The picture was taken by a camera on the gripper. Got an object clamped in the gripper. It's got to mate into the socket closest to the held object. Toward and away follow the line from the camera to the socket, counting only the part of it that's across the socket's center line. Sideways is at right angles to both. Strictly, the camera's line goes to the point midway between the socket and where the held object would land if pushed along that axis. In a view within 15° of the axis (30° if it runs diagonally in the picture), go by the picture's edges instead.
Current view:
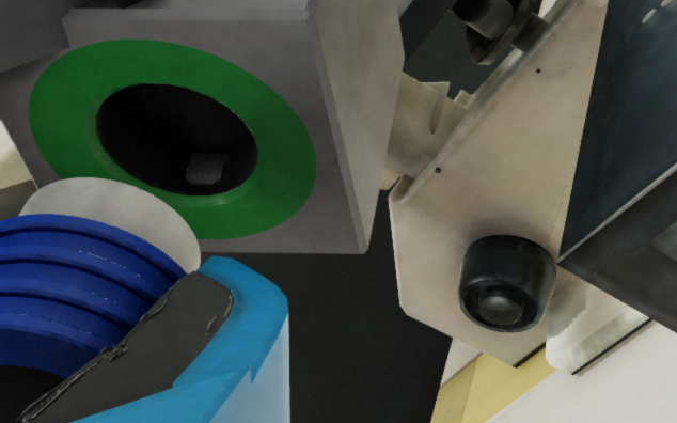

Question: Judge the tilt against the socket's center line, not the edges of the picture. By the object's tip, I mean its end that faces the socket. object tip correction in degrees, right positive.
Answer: -3

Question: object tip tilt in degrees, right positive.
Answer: 3

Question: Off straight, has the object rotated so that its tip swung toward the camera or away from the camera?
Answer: Away from the camera

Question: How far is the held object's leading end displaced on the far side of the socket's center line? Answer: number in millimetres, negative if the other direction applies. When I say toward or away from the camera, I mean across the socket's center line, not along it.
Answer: -5.5

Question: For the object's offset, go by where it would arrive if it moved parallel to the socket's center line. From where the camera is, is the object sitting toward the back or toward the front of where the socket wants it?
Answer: front
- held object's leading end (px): (113, 239)
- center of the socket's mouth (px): (174, 147)
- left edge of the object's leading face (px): (23, 208)
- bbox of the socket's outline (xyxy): [87, 85, 259, 203]
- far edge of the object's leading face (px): (94, 291)
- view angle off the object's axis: 49°
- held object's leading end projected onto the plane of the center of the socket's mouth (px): (157, 122)
